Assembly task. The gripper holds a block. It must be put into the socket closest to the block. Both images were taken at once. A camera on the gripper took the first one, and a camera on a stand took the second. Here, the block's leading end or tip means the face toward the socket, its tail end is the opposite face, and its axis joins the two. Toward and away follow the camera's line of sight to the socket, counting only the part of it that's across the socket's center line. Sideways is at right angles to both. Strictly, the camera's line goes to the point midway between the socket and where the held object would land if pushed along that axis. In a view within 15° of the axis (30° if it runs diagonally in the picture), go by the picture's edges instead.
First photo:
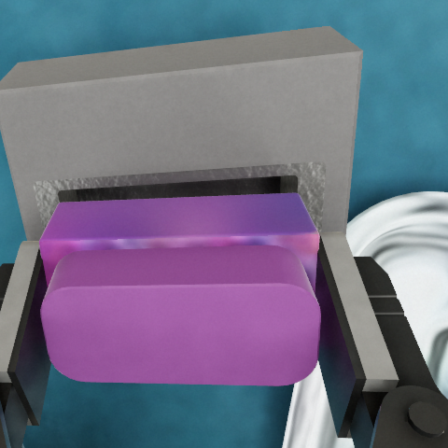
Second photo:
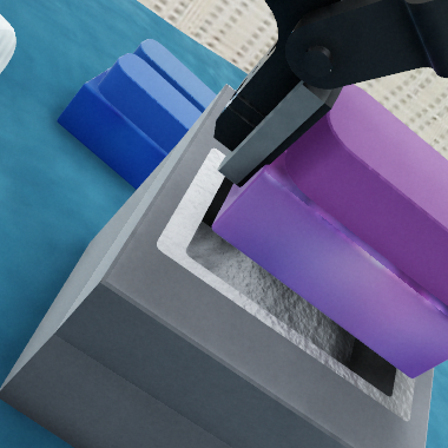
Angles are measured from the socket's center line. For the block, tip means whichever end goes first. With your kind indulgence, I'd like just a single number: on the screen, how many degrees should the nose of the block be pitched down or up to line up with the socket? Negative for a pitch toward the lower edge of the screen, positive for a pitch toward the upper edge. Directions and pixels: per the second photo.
+2°

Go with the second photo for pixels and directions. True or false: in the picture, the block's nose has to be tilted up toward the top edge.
True

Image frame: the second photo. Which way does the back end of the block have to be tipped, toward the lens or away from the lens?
Toward the lens

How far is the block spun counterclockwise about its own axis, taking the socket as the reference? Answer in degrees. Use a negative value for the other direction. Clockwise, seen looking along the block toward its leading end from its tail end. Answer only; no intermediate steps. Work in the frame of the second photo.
-1

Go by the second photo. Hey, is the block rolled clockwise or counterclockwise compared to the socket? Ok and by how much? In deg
1 degree clockwise
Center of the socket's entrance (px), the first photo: (176, 233)
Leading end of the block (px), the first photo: (176, 247)
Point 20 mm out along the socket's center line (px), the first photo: (177, 279)
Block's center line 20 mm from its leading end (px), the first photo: (177, 291)
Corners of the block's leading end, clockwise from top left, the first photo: (57, 200), (299, 190), (294, 294), (71, 295)
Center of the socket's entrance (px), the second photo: (308, 281)
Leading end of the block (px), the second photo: (325, 267)
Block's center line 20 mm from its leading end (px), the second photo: (382, 223)
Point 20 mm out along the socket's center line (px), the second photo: (360, 244)
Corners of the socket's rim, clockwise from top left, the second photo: (228, 168), (407, 304), (391, 399), (184, 253)
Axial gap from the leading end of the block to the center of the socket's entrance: 7 mm
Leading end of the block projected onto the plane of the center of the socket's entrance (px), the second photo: (308, 280)
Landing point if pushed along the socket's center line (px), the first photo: (175, 232)
